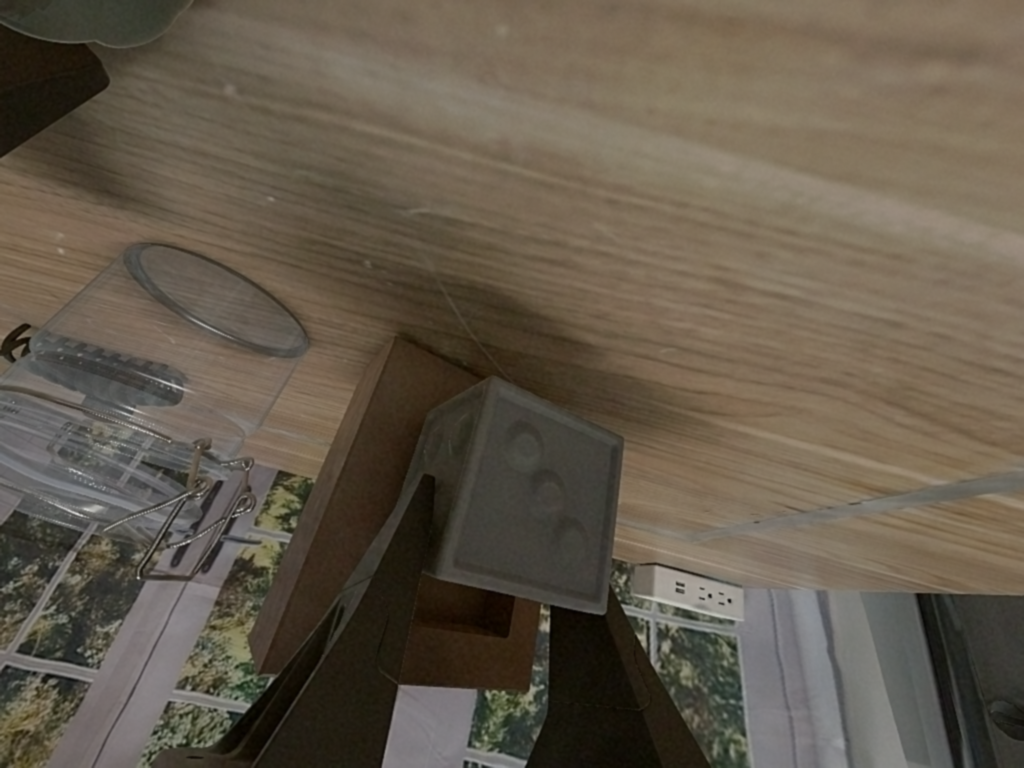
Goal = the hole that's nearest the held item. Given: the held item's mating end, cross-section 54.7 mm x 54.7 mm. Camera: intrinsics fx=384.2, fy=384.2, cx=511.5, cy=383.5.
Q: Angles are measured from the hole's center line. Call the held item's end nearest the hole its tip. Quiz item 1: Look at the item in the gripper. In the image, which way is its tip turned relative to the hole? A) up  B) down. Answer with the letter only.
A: A
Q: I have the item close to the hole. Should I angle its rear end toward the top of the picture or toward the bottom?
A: Top
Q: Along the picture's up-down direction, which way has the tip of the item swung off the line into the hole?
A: Upward
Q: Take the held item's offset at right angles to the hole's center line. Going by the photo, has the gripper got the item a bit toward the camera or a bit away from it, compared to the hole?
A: A bit toward the camera, 10.1 mm.
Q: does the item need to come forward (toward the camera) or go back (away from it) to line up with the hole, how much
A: back, 10.1 mm
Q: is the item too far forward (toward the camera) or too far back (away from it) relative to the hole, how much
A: too far forward, 10.1 mm
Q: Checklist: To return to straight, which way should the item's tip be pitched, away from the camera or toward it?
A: The tip should be pitched 4.8° toward the camera.
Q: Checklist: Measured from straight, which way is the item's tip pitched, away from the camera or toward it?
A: The tip is pitched 4.8° away from the camera.
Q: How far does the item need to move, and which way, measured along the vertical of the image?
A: 22.5 mm toward the bottom
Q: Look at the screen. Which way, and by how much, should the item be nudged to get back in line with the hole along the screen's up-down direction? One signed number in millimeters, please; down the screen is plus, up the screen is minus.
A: +22.5 mm
